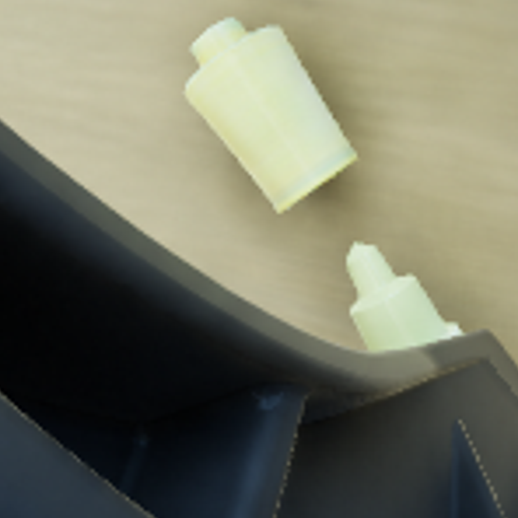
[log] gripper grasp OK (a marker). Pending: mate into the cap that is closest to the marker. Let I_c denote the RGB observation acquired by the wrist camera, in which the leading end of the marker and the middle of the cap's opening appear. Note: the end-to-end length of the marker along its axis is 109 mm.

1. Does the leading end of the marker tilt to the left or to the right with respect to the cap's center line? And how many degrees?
right, 5°

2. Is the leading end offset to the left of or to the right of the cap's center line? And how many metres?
left, 0.0007 m
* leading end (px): [353, 243]
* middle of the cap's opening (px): [319, 185]
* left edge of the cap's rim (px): [286, 208]
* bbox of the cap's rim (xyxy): [286, 163, 351, 208]
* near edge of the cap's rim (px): [318, 185]
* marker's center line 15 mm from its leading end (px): [400, 326]
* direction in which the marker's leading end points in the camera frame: [-0.49, -0.87, 0.03]
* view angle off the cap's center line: 89°

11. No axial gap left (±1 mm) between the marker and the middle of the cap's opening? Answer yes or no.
no
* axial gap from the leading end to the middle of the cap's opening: 0.0104 m
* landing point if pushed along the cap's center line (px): [315, 188]
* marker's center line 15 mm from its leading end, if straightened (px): [408, 321]
